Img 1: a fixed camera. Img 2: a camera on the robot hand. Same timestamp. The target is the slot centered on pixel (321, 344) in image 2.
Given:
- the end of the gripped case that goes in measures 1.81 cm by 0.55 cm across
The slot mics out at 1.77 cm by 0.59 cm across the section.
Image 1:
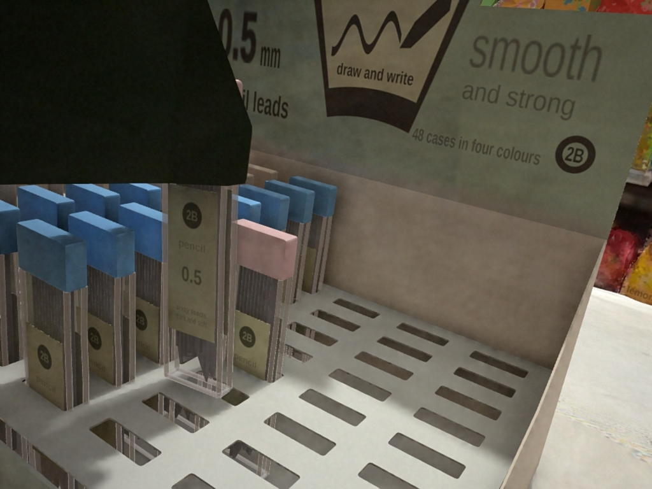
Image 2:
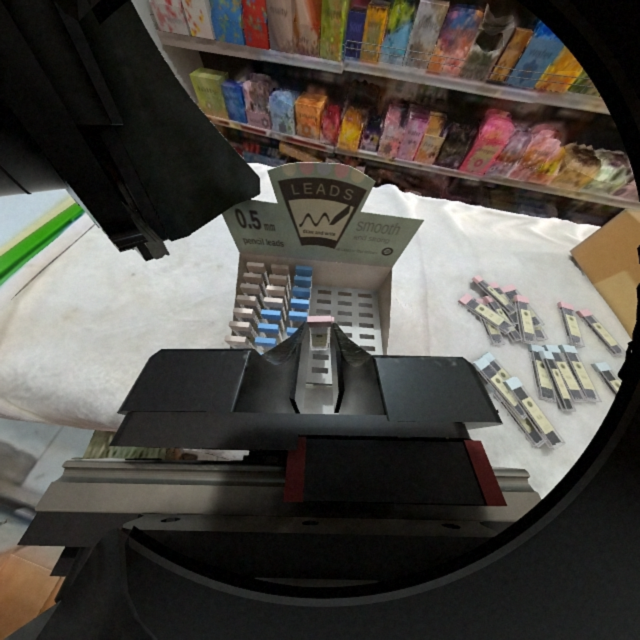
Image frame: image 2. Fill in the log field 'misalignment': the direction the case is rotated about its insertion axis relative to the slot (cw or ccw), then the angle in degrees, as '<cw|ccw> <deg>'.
ccw 5
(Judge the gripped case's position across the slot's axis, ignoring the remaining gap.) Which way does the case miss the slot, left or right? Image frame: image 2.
left
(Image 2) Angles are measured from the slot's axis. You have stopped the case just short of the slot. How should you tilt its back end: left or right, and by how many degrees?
Right, 4°
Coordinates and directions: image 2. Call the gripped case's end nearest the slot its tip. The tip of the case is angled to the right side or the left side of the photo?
It is angled to the right side.
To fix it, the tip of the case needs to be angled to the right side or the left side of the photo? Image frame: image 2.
It needs to be angled to the left side.
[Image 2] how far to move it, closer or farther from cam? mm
farther, 5 mm
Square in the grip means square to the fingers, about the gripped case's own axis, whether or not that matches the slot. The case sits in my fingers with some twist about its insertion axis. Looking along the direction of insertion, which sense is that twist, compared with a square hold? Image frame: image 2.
Counterclockwise
